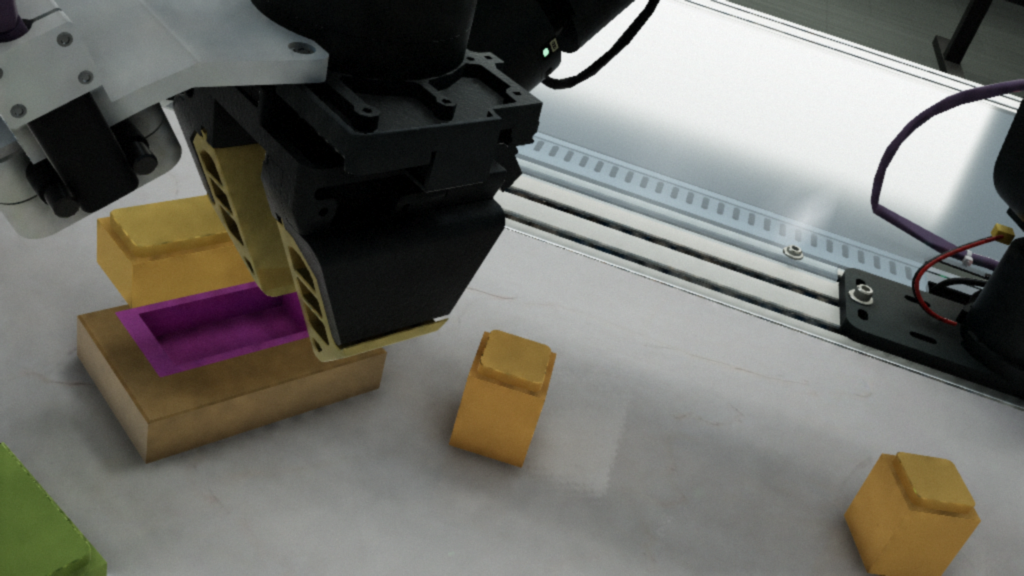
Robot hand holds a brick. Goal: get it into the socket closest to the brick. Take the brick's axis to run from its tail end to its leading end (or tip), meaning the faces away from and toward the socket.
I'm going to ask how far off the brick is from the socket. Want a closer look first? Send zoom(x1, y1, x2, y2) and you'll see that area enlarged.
zoom(0, 76, 500, 576)
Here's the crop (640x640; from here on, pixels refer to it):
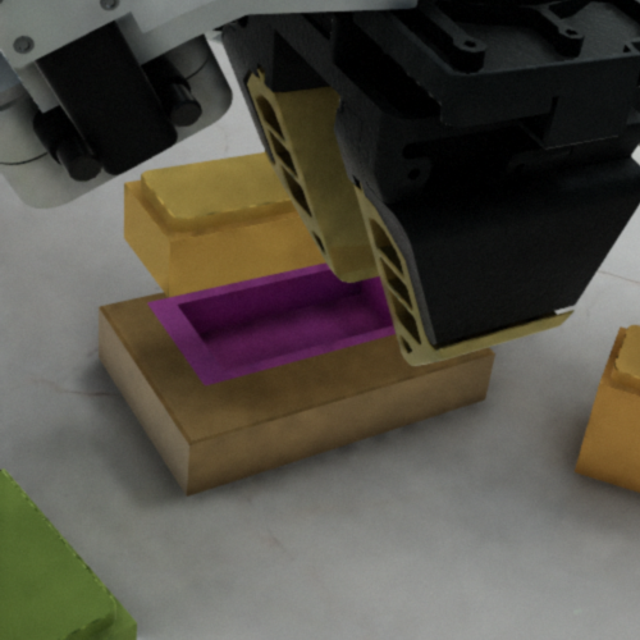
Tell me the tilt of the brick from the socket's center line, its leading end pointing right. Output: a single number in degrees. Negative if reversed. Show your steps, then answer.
Leading end at (250, 245)
20 mm back along its center line: (255, 189)
If it were straight, that would be at (255, 190)
The difference has a component of 0.5 px left
At about 3.58 px/mm, that's 0.5 / 3.58 = 0.1 mm
Its tail end leans asin(0.1 / 20) = 0° that way
Answer: 0
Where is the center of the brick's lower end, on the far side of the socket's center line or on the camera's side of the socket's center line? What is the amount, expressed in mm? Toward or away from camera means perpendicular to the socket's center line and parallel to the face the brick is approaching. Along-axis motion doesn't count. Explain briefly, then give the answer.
Leading end at (250, 245), socket at (300, 312)
Gap along the axis ≈ 32.0 mm
Pushed straight in, it lands at (244, 328)
Its miss has a component of 20.4 px towards the camera
Scale that way ≈ 1.95 px/mm
Offset = 20.4 / 1.95 = 10.5 mm
Answer: camera's side, 10.5 mm
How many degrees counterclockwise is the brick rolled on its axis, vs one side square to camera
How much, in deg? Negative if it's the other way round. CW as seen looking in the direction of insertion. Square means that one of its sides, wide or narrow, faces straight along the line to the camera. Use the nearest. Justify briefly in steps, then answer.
Across its leading end, its midline runs from (145, 267) to (346, 226)
Square to the camera, that would run from (137, 237) to (359, 253)
So it's rolled about 27° counterclockwise
Answer: 27
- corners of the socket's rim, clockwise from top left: (176, 304), (365, 261), (416, 319), (224, 370)
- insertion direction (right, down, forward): [-0.24, 0.80, 0.55]
